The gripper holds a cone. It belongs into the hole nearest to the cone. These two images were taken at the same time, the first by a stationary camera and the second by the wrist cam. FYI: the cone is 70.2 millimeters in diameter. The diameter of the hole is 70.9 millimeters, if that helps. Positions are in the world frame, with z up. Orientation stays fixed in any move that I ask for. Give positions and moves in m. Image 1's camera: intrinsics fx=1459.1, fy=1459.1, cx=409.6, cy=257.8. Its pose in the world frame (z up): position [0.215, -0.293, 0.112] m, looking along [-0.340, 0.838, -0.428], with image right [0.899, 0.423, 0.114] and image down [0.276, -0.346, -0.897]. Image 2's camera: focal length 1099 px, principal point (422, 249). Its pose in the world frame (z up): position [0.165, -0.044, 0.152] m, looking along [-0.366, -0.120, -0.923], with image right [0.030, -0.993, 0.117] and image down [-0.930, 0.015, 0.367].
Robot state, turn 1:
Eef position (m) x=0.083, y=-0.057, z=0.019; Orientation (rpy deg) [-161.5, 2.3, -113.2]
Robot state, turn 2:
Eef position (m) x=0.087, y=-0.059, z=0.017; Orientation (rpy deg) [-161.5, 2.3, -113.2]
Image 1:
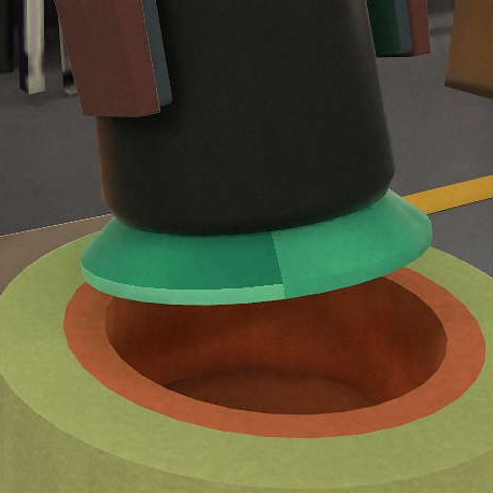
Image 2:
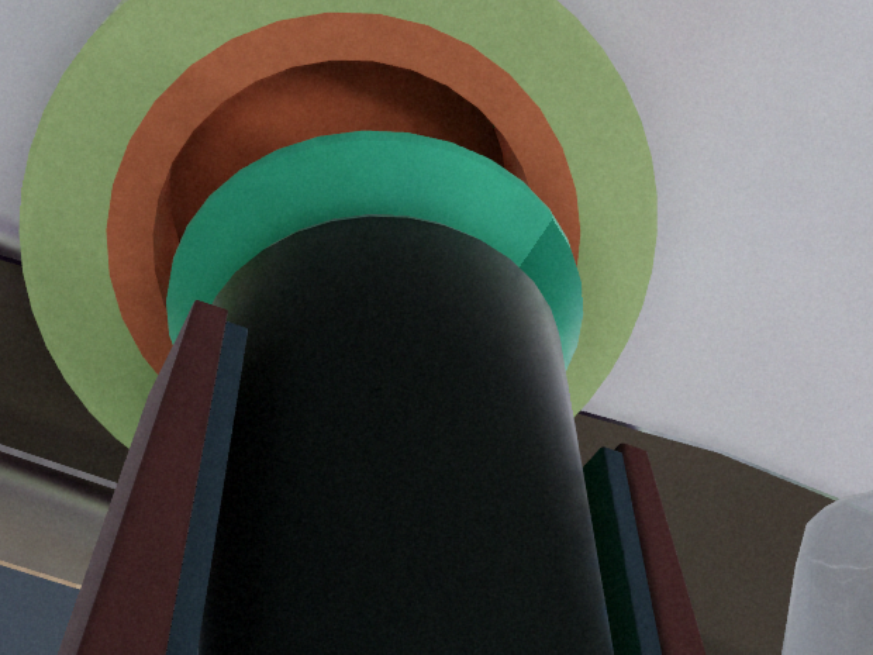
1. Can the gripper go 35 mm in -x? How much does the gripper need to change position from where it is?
x=-0.035, y=0.000, z=0.000
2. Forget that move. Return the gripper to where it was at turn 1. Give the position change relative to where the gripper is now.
x=-0.004, y=0.002, z=0.002
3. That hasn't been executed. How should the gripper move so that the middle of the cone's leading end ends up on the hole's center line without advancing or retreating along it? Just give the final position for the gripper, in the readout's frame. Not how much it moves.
x=0.091, y=-0.055, z=0.017
